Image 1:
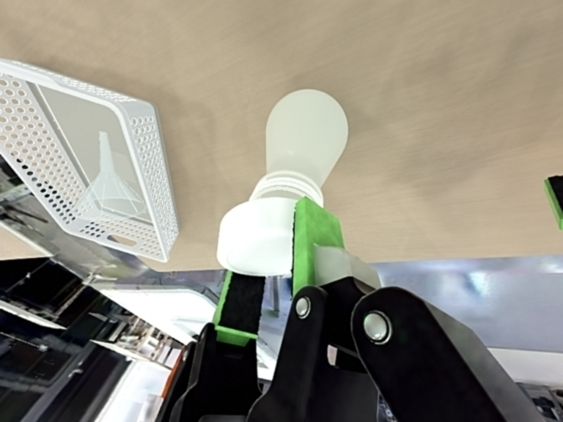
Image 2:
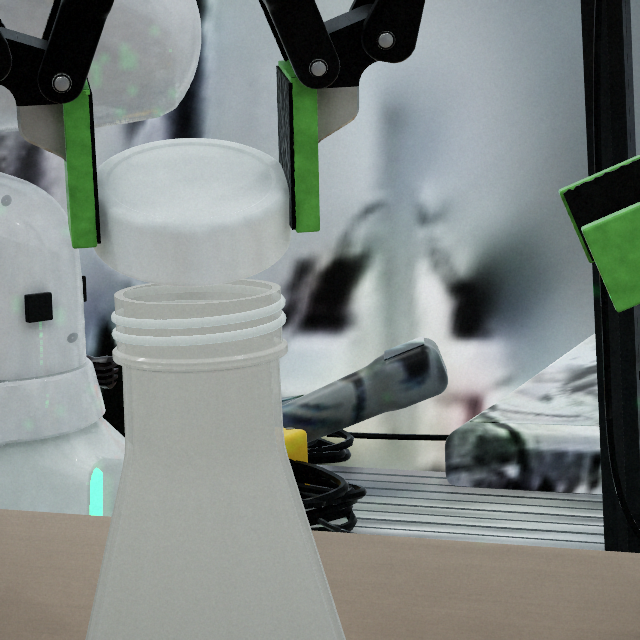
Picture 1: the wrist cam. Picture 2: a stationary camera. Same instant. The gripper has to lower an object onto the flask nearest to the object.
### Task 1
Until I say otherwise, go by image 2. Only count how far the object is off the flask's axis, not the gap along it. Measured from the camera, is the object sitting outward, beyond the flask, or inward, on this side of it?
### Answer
Outward
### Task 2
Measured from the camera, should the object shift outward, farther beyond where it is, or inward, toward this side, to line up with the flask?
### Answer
Inward
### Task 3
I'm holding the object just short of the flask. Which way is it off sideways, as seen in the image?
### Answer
Left.
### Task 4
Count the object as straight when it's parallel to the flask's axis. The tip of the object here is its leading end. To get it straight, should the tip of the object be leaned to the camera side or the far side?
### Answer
Lean it 21° to the camera side.
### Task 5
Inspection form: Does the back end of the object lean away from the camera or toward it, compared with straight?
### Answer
The back end leans 21° toward the camera.
